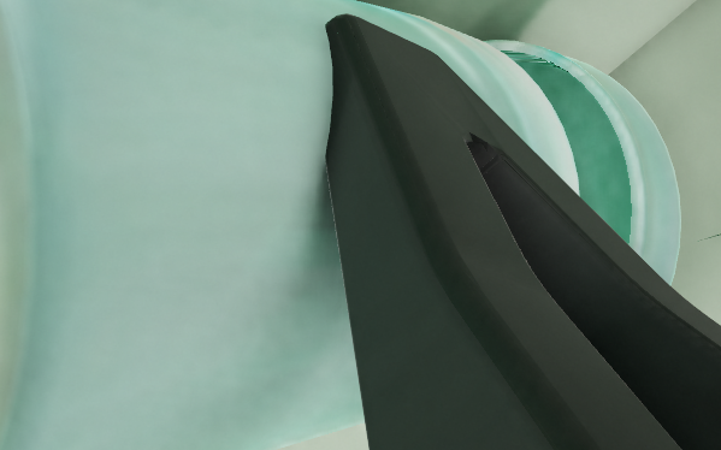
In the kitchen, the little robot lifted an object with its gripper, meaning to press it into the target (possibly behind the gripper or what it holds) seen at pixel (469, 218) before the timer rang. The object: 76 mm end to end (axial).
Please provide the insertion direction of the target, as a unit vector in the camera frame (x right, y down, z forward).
[0.57, 0.16, 0.80]
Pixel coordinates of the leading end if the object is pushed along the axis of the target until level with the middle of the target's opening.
(455,218)
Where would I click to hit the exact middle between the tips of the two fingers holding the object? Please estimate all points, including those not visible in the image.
(224,177)
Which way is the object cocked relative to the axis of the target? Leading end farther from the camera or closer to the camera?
Farther
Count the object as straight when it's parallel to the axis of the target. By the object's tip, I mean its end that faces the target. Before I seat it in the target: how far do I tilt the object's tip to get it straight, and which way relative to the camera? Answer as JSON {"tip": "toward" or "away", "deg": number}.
{"tip": "toward", "deg": 7}
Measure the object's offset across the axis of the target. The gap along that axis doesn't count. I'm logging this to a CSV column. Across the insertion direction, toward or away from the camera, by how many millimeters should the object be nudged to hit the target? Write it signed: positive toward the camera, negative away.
2.3
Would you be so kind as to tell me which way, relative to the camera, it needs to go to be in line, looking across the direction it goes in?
Toward the camera
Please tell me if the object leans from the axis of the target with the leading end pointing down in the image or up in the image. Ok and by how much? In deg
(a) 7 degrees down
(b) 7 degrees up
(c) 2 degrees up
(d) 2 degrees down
b
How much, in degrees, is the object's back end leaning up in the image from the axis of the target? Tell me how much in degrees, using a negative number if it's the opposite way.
-7
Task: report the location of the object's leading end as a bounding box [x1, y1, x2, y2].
[271, 28, 580, 391]
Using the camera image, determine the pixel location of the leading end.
(411,208)
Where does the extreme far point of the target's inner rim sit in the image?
(343,191)
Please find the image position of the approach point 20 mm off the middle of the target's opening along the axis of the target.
(374,198)
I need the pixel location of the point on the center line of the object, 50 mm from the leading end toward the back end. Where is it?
(84,216)
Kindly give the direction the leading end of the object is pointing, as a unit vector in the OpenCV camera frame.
[0.49, 0.02, 0.87]
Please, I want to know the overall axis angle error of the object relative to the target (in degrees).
10 degrees
